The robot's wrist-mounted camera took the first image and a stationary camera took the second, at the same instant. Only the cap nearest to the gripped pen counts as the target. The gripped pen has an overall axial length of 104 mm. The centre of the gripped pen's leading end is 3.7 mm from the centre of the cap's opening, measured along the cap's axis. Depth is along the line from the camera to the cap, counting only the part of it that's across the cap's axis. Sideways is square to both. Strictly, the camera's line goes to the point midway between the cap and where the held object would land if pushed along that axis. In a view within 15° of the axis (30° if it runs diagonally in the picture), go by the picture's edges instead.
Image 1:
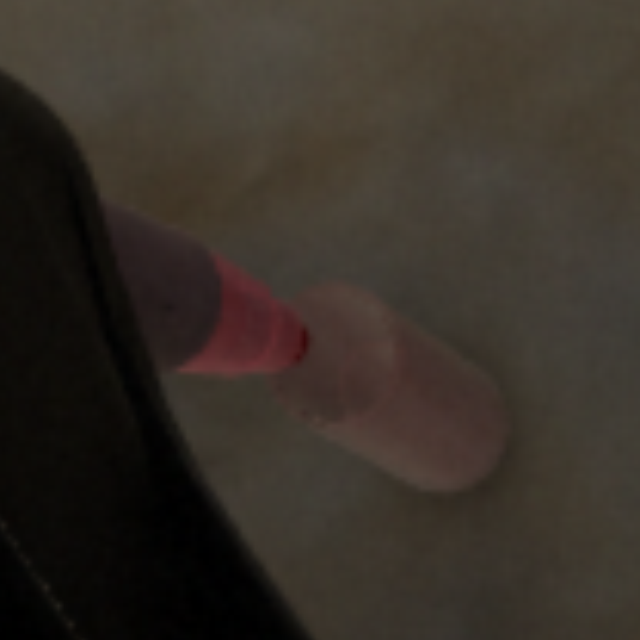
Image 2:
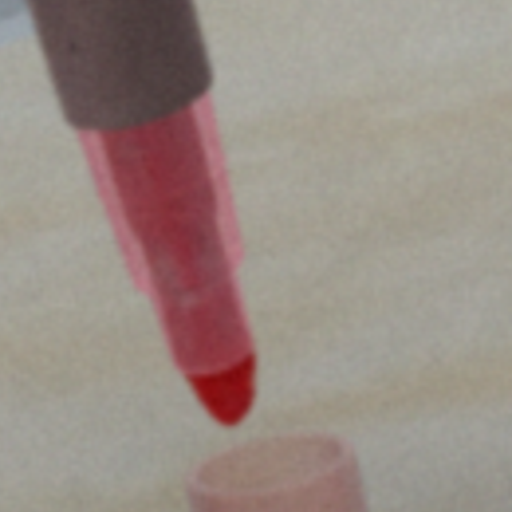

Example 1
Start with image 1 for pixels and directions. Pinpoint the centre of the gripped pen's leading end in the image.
[296, 344]
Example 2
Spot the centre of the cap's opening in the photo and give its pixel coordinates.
[331, 355]
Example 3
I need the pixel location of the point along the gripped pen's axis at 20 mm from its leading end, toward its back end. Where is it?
[193, 311]
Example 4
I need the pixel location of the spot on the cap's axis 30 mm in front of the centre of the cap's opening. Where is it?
[219, 285]
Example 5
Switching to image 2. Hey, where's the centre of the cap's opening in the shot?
[269, 463]
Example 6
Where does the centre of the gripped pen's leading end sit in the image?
[235, 424]
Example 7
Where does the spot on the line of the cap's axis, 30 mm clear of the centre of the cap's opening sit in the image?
[191, 70]
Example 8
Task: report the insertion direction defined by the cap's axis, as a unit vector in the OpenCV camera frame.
[0.18, 0.93, 0.31]
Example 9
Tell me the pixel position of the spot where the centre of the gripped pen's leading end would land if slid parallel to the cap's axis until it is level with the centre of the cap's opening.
[244, 471]
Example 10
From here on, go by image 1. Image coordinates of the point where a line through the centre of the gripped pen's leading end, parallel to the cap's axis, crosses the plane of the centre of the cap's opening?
[309, 352]
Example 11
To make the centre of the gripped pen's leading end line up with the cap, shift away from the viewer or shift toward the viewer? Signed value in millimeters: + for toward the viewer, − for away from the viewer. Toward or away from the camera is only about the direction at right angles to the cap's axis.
2
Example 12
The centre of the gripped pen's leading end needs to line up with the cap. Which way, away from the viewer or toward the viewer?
Toward
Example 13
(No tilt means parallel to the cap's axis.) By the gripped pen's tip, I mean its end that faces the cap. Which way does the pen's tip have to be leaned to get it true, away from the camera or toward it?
Away
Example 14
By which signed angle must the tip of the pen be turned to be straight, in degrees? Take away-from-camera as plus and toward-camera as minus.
+4°
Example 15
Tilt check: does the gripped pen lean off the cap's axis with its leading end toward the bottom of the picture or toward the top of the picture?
Up
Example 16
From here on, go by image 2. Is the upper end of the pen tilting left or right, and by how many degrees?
Left, 4 degrees
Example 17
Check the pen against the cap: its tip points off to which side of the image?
Right
